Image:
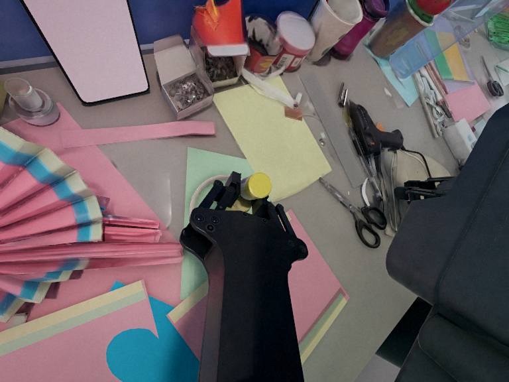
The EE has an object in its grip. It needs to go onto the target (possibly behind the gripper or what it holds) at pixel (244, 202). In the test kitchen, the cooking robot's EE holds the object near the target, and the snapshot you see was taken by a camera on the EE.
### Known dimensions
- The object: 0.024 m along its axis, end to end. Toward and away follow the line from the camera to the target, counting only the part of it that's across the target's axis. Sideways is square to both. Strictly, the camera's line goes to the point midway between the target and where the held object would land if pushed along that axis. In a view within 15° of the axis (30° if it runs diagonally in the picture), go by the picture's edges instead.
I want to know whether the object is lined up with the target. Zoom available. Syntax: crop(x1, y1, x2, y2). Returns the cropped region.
crop(190, 140, 290, 240)
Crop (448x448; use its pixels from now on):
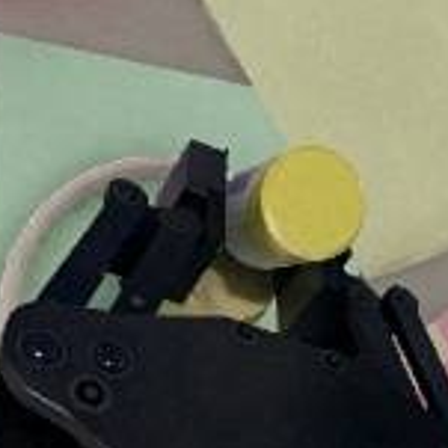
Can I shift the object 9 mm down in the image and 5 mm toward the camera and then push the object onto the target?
Not yet. Swing the object's back end 6 deg up in the image, pivoting on its leading end. Then make that move, and push it straight on.
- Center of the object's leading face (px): (264, 217)
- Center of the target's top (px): (243, 278)
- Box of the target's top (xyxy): [206, 240, 279, 316]
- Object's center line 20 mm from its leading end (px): (307, 204)
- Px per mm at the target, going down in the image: 4.7
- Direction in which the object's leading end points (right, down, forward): [-0.42, 0.11, 0.90]
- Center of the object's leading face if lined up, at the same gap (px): (266, 267)
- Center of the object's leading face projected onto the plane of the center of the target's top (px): (241, 231)
